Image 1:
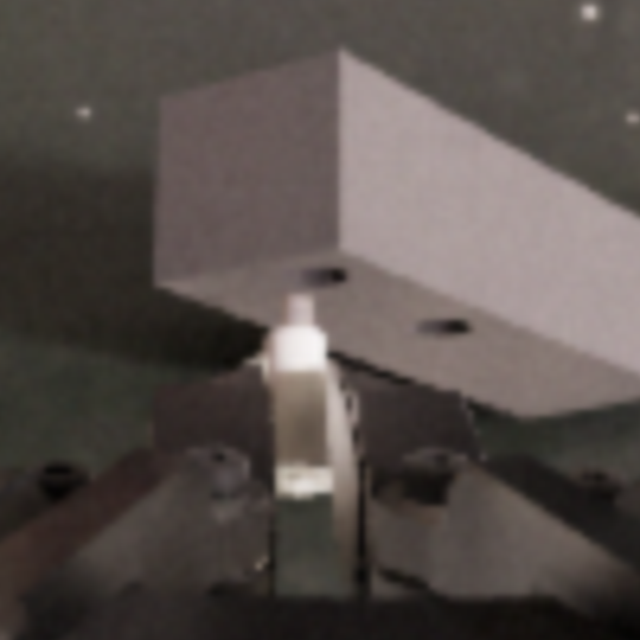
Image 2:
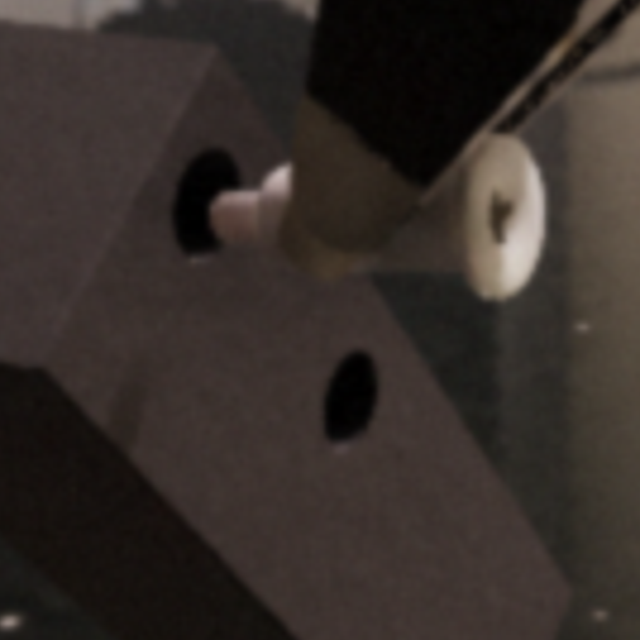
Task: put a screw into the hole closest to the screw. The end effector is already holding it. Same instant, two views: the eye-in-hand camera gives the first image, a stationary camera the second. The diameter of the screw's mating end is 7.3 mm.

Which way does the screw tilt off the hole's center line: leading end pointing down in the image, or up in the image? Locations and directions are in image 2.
down
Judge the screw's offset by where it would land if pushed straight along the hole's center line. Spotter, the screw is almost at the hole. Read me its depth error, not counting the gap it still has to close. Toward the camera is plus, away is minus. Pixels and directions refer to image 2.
+2 mm
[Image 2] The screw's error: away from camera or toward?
Toward the camera.
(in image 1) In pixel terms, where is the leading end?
(295, 297)
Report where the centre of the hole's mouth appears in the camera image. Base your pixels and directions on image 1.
(313, 276)
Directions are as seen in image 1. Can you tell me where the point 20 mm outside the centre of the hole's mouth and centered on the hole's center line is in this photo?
(312, 437)
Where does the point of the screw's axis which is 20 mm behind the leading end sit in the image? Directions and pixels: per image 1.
(296, 453)
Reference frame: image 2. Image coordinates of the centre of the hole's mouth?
(208, 204)
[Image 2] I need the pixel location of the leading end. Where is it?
(222, 217)
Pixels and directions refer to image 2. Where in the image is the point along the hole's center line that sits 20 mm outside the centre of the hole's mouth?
(446, 241)
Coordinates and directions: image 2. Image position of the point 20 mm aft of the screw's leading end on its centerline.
(463, 216)
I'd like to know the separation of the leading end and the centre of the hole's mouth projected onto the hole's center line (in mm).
3 mm
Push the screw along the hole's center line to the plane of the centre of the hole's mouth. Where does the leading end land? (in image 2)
(191, 212)
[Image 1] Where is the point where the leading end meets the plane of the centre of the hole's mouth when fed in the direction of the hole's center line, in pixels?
(296, 276)
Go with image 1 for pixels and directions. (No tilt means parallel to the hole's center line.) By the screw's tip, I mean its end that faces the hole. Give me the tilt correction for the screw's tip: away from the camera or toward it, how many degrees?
Toward the camera, 8°
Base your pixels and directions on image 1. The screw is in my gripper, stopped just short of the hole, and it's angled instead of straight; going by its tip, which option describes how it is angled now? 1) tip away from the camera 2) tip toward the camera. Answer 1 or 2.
1
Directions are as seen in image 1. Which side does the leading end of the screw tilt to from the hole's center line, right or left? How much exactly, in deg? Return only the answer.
left, 1°
